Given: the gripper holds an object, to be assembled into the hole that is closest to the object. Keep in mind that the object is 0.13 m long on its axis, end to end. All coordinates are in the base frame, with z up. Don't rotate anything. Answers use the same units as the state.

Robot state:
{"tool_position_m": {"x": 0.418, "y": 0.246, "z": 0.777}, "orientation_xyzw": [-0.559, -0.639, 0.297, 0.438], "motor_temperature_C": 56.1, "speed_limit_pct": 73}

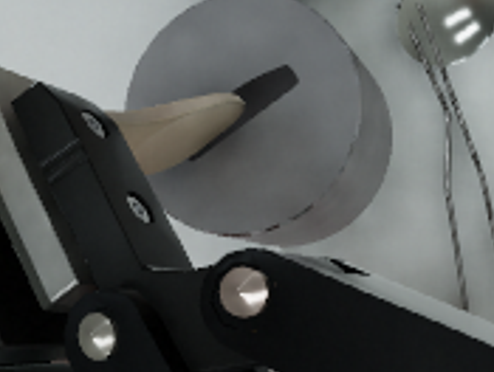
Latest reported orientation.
[-0.559, -0.639, 0.297, 0.438]
